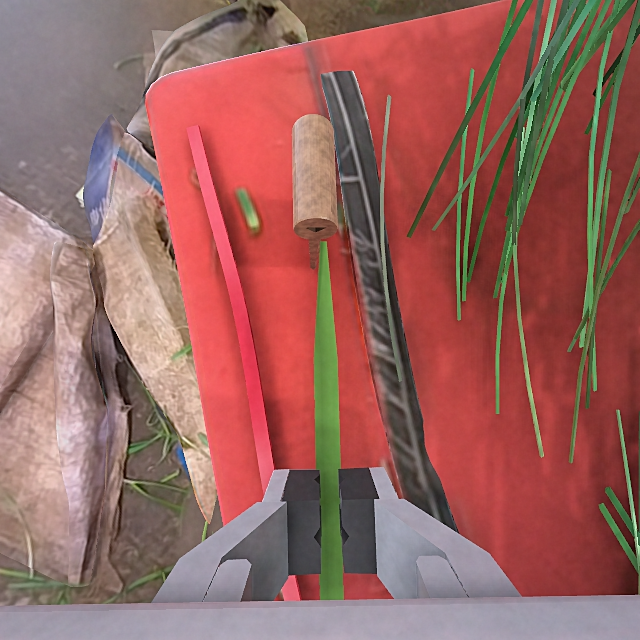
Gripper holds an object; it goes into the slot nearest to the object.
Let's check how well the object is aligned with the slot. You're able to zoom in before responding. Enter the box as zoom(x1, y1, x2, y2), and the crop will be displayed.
zoom(260, 180, 390, 310)
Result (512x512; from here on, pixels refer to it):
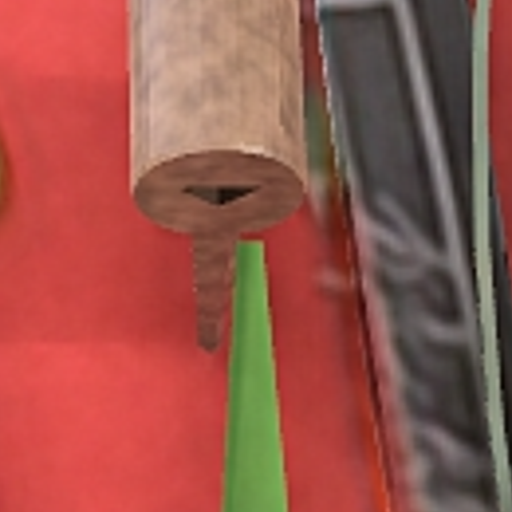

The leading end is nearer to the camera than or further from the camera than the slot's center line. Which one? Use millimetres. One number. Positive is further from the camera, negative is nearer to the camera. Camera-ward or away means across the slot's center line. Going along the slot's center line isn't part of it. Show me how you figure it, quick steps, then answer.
Leading end at (249, 242), slot at (219, 197)
Gap along the axis ≈ 6.2 mm
Pushed straight in, it lands at (246, 172)
Its miss has a component of 23.8 px nearer to the camera
Scale that way ≈ 5.99 px/mm
Offset = 23.8 / 5.99 = 4.0 mm
So: -4.0

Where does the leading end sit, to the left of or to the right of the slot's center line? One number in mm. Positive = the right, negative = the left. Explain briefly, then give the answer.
Leading end at (249, 242), slot at (219, 197)
Gap along the axis ≈ 6.2 mm
Pushed straight in, it lands at (246, 172)
Its miss has a component of 28.2 px to the right
Scale that way ≈ 11.77 px/mm
Offset = 28.2 / 11.77 = 2.4 mm
So: +2.4
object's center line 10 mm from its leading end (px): (252, 363)
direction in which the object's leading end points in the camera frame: [-0.03, -1.00, 0.04]
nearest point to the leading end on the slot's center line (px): (221, 264)
